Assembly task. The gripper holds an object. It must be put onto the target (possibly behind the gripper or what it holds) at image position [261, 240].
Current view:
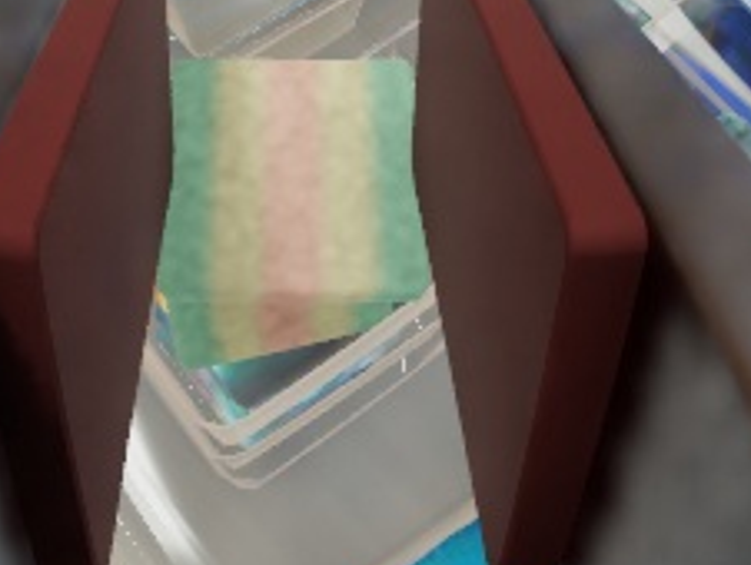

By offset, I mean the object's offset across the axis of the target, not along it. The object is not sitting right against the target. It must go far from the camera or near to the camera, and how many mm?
Far from the camera, by 1.9 mm.
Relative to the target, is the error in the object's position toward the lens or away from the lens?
Toward the lens
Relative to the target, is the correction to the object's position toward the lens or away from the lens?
Away from the lens
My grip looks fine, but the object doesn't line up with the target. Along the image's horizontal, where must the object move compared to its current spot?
To the left of it.
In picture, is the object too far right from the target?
Yes
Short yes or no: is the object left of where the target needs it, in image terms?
No
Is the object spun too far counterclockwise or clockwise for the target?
Clockwise
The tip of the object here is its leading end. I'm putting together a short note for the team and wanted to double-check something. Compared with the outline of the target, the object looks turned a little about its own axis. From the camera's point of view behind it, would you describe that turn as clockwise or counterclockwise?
Clockwise
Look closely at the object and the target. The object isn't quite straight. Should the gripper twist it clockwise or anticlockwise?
anticlockwise
